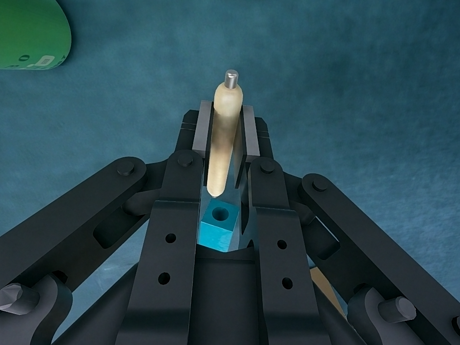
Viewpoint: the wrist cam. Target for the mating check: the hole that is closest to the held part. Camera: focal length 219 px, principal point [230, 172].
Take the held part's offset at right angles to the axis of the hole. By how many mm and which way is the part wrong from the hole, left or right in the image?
6.9 mm left

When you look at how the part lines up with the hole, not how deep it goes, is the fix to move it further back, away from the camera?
Yes

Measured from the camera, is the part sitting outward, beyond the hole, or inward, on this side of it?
Inward

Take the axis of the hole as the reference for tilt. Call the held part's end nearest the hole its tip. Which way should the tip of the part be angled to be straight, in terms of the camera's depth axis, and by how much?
Toward the camera, 9°

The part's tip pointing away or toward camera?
away
